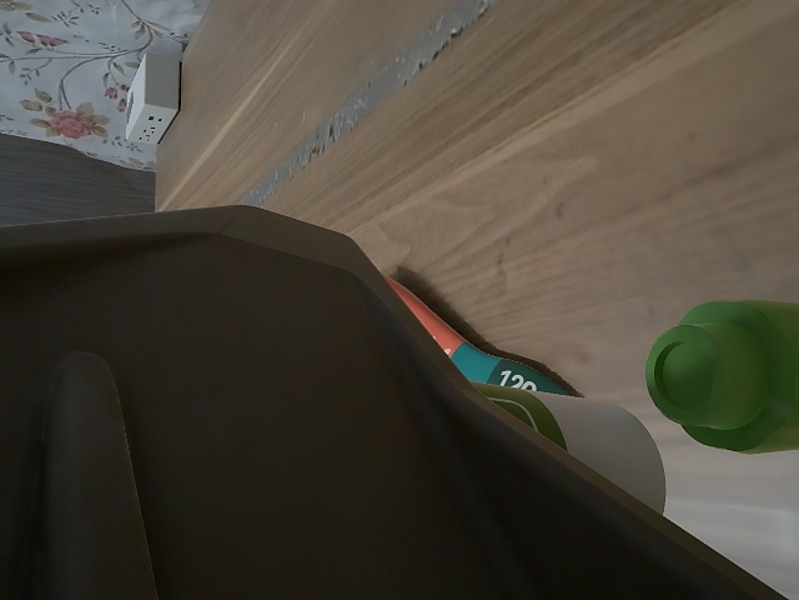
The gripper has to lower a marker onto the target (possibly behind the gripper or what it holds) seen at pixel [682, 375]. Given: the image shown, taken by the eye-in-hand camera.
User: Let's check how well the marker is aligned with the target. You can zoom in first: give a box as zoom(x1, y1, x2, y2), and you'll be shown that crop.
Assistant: zoom(369, 170, 799, 600)
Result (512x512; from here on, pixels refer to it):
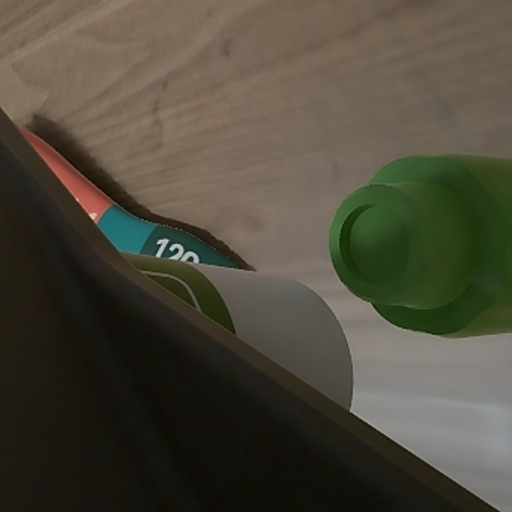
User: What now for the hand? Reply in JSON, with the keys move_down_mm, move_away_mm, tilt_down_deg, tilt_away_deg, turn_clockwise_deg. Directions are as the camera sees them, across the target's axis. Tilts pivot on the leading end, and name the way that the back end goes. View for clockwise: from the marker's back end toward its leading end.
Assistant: {"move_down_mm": -10.5, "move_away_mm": -8.5, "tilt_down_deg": 7, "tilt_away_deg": 4, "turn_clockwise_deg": 0}
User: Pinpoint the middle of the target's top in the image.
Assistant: [373, 244]
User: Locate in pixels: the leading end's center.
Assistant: [273, 371]
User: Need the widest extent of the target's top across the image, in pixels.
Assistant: 124
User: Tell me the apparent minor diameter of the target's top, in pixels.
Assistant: 105
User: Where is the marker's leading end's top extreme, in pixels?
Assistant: [269, 276]
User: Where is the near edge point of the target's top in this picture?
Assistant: [428, 236]
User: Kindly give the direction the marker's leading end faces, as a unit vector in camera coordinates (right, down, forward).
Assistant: [0.82, 0.18, 0.54]
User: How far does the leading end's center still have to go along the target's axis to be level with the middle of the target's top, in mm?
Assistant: 5 mm
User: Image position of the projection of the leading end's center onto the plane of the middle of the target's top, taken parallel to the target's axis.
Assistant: [312, 367]
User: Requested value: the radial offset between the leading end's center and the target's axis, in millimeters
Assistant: 13
